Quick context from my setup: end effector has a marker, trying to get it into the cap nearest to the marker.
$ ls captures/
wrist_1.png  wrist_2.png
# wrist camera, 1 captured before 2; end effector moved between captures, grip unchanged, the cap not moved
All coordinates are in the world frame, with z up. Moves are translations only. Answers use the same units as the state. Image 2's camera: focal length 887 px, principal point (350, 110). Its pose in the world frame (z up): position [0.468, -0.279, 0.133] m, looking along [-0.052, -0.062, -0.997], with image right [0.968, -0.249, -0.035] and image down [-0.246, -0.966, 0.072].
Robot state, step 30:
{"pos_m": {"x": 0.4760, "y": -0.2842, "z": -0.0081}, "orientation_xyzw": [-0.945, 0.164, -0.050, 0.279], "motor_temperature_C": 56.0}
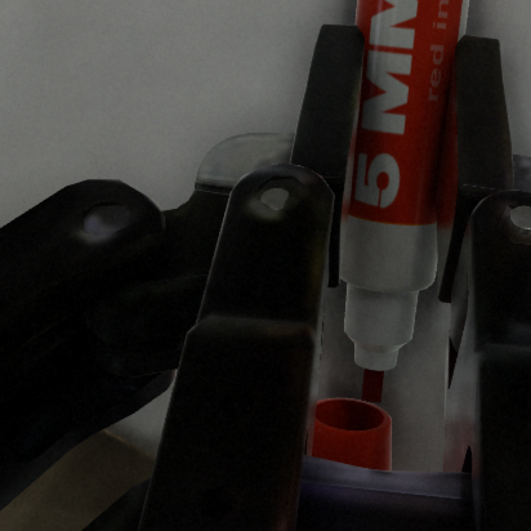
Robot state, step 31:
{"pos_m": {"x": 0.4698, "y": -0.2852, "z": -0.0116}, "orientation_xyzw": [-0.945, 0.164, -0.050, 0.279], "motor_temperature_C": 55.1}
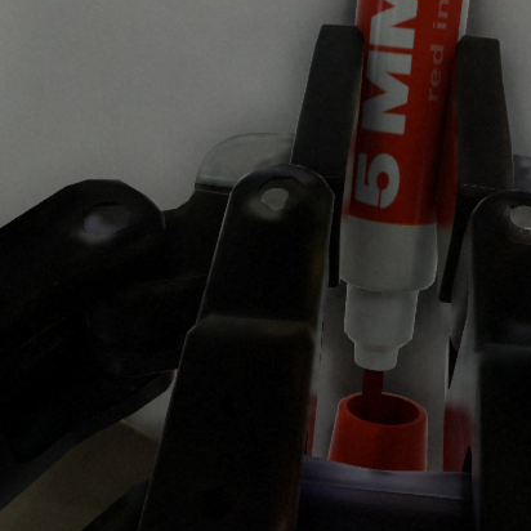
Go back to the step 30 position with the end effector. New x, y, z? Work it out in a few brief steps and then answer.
Now at {"x": 0.4698, "y": -0.2852, "z": -0.0116}
Move by {"x": 0.0062, "y": 0.0010, "z": 0.0035}
x: 0.4698 + 0.0062 = 0.4760
y: -0.2852 + 0.0010 = -0.2842
z: -0.0116 + 0.0035 = -0.0081
Final answer: {"x": 0.4760, "y": -0.2842, "z": -0.0081}
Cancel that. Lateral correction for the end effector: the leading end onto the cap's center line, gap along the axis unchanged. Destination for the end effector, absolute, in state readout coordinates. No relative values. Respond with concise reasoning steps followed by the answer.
Now at {"x": 0.4698, "y": -0.2852, "z": -0.0116}
Move by {"x": 0.0020, "y": -0.0007, "z": -0.0015}
x: 0.4698 + 0.0020 = 0.4718
y: -0.2852 - 0.0007 = -0.2859
z: -0.0116 - 0.0015 = -0.0131
Final answer: {"x": 0.4718, "y": -0.2859, "z": -0.0131}
